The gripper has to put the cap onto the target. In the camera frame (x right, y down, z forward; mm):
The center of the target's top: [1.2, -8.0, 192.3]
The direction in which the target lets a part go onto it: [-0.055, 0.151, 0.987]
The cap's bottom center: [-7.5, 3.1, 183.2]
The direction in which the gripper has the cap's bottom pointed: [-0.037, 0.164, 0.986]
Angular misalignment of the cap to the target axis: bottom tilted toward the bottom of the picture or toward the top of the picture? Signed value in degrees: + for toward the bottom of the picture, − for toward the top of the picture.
1
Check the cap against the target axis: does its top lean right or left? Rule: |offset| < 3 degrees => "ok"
ok
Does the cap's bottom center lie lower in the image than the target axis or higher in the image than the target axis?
lower
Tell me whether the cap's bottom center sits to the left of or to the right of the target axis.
left
